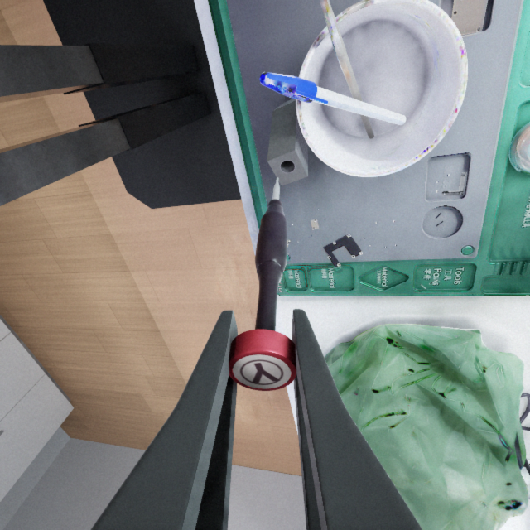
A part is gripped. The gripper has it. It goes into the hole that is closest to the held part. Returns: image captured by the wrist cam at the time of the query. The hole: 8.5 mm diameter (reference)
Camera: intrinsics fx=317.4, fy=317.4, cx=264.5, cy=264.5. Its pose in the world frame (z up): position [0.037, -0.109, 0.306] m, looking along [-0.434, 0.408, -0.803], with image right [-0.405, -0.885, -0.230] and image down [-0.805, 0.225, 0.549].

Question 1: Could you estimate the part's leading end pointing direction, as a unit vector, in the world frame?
[0.13, 0.13, -0.98]

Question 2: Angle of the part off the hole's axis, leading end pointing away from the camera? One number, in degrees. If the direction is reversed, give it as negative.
15

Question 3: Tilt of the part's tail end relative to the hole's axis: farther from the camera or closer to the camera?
Closer

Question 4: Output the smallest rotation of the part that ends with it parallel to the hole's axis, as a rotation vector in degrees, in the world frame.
[-7, -13, -3]

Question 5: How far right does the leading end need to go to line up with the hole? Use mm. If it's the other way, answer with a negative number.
5

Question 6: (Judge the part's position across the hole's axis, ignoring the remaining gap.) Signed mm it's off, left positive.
5 mm

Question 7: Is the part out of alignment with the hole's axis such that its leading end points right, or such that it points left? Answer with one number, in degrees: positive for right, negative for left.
0

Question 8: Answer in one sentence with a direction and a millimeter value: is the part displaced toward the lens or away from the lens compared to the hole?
It is displaced 3 mm away from the lens.

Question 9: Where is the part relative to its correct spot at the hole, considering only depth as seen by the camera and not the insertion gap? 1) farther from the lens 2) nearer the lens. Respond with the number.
1

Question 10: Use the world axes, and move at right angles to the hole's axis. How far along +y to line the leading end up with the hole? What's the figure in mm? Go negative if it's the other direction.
-6

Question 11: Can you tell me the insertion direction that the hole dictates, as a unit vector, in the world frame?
[0.35, 0.00, -0.94]

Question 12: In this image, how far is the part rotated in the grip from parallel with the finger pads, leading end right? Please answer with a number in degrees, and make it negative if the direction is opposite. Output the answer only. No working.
3

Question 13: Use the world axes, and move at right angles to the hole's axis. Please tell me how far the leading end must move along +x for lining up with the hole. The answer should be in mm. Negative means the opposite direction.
0

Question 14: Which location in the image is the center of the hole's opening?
(287, 166)

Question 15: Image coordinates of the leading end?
(277, 177)

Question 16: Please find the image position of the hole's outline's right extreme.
(294, 167)

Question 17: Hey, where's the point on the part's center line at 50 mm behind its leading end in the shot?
(274, 220)

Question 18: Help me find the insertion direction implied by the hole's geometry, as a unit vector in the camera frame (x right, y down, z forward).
[0.07, -0.80, 0.60]

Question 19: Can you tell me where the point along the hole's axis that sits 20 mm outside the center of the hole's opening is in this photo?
(286, 188)

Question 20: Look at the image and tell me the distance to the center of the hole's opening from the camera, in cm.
19.7 cm

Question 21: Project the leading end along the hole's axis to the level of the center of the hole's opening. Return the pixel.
(278, 170)

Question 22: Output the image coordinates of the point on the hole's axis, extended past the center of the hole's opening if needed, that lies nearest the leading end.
(287, 174)
